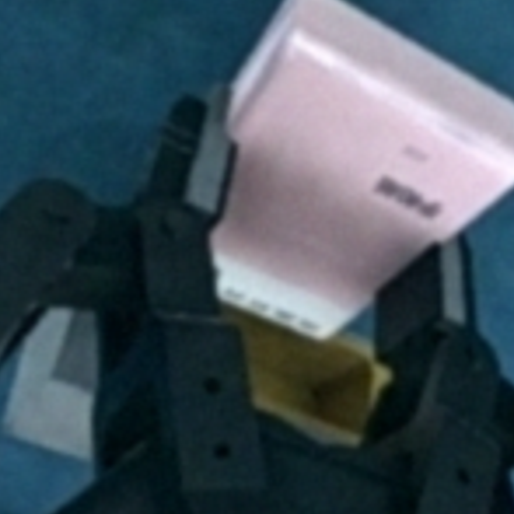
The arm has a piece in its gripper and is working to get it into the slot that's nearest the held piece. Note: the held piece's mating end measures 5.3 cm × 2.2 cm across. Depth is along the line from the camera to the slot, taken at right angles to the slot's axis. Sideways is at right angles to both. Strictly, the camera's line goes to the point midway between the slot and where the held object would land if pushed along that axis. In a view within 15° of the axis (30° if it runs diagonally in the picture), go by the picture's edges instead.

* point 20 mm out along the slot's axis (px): (334, 333)
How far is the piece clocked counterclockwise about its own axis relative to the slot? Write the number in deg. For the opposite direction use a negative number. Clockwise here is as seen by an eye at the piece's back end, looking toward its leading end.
-2
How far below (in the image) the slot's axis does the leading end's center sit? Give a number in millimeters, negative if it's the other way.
-24.7
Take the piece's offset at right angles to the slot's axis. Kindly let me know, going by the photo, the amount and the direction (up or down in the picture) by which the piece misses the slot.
Up, 24.7 mm
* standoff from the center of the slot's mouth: 3.5 mm
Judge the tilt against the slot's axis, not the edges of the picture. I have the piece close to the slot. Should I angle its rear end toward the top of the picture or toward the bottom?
Bottom
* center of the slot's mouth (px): (287, 362)
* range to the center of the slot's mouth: 19.0 cm
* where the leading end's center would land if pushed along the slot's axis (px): (234, 282)
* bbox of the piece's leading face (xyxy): [139, 207, 328, 344]
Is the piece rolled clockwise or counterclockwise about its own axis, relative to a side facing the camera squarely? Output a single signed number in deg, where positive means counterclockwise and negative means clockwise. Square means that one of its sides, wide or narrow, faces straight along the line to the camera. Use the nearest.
23
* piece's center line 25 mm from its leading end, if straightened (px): (295, 230)
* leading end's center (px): (241, 276)
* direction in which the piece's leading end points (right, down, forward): [-0.49, 0.52, 0.70]
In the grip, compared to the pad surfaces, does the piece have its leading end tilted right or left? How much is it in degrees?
0°
